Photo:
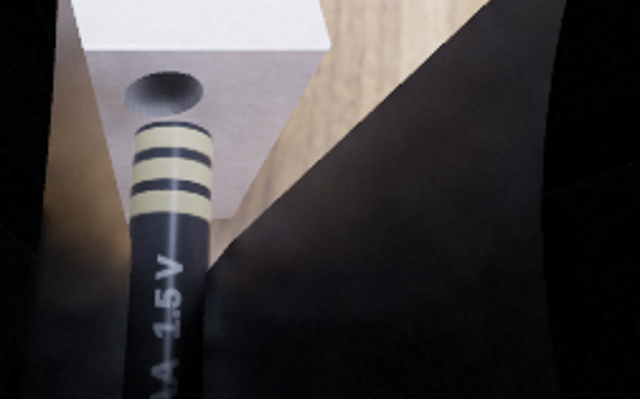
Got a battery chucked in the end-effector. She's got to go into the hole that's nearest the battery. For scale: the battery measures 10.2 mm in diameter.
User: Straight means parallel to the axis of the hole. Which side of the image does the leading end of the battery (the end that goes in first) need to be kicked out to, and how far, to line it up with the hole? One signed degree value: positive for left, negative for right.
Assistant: 9°

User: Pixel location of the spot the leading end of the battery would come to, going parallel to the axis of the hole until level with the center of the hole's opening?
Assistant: (167, 82)

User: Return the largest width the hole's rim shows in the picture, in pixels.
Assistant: 81 px

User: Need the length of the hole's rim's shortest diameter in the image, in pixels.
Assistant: 45 px

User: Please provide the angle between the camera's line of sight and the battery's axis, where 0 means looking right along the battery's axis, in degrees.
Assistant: 65 degrees

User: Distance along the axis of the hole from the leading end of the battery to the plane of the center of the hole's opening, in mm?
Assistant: 7 mm

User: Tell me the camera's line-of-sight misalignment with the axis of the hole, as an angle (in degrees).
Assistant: 57 degrees

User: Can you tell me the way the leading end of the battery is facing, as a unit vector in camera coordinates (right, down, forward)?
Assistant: [0.04, -0.93, 0.37]

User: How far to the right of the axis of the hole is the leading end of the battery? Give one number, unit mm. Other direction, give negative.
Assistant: +1

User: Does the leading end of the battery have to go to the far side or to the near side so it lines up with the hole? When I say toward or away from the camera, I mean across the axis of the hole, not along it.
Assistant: Far side

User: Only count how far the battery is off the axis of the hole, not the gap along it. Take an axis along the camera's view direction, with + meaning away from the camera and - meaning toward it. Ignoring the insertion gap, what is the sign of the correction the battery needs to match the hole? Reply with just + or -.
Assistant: +

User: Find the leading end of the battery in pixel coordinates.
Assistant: (173, 129)

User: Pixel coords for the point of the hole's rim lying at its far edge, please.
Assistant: (166, 116)

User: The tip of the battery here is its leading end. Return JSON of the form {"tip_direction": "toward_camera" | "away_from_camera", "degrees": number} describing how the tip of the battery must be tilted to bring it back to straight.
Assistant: {"tip_direction": "away_from_camera", "degrees": 5}

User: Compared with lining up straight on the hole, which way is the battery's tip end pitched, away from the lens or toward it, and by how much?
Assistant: Toward the lens, 5°

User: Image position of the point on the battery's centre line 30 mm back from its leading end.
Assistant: (162, 371)

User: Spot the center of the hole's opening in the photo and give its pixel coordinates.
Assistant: (163, 95)

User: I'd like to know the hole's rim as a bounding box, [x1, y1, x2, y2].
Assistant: [123, 71, 203, 117]
